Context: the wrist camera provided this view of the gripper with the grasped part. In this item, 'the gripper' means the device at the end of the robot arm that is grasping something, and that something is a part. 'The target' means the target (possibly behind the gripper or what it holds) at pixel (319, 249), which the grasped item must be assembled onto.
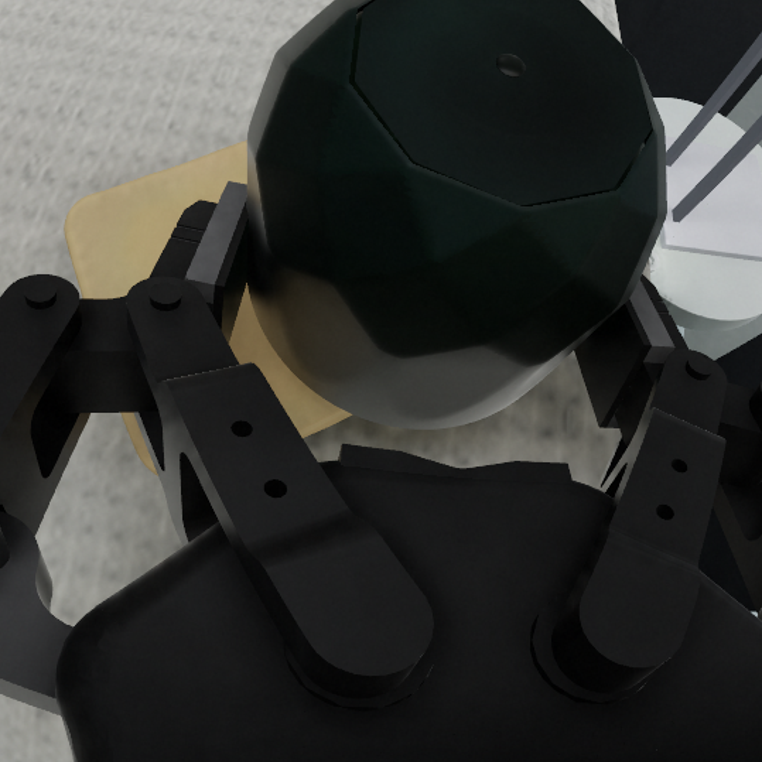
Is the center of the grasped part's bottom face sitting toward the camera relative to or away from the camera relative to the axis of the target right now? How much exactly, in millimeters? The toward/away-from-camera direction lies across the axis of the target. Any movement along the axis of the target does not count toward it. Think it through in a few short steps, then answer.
Lower end at (417, 262), target at (319, 249)
Gap along the axis ≈ 9.8 mm
Pushed straight on, it lands at (409, 278)
Its miss has a component of 0.2 px toward the camera
Scale that way ≈ 3.79 px/mm
Offset = 0.2 / 3.79 = 0.1 mm
So: Toward, 0.1 mm
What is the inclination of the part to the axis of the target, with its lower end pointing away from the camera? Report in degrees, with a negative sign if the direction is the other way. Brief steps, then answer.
Lower end at (417, 262)
50 mm back along its center line: (477, 131)
If it were straight, that would be at (478, 134)
The difference has a component of 2.8 px away from the camera
At about 4.82 px/mm, that's 2.8 / 4.82 = 0.6 mm
Its top leans asin(0.6 / 50) = 1° that way, so its lower end points toward the camera
So: -1
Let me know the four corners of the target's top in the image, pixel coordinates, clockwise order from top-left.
(52, 204), (441, 73), (586, 279), (153, 491)
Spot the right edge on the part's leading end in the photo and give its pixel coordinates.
(573, 307)
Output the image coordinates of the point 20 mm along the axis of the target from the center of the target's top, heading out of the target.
(326, 210)
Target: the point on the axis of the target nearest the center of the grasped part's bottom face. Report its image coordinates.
(322, 231)
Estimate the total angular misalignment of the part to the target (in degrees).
1 degree
